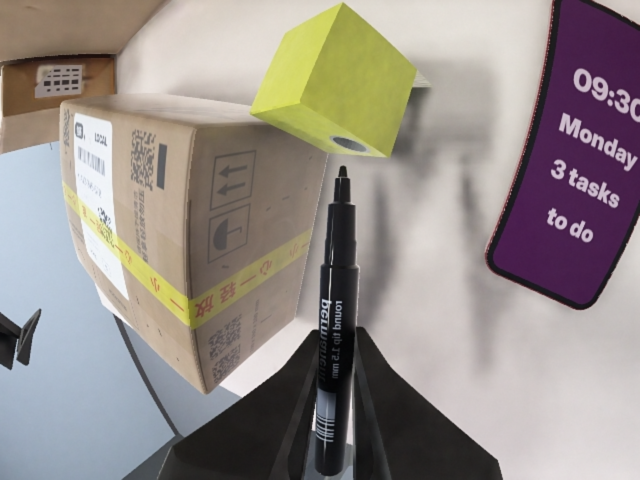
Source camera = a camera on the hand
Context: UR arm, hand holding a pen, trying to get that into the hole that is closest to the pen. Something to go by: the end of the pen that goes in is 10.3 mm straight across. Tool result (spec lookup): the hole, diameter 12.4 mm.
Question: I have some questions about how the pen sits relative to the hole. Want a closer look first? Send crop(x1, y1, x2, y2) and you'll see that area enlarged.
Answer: crop(250, 120, 410, 280)
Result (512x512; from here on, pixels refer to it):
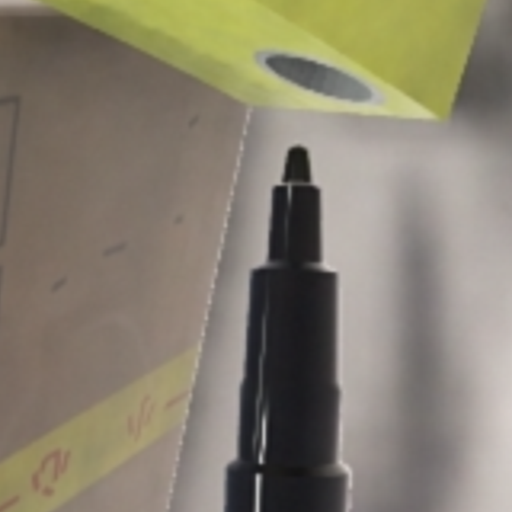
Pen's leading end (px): (298, 141)
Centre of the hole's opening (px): (319, 79)
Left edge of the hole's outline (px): (265, 60)
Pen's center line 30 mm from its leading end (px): (290, 406)
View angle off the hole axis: 75.2°
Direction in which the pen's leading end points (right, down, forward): [0.03, -1.00, -0.05]
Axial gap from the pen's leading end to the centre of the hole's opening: 7 mm
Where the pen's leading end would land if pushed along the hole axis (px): (317, 87)

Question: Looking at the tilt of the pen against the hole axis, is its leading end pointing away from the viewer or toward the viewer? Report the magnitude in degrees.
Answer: Away, 1.7°

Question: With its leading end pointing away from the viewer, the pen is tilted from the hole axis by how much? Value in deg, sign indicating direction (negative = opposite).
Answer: 1.7

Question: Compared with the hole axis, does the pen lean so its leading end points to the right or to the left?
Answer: Left

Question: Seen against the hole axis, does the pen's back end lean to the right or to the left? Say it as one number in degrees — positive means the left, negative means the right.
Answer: -17.5

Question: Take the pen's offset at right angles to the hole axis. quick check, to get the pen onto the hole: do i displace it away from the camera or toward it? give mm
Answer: toward the camera, 4 mm

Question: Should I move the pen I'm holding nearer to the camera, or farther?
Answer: I should move it nearer.
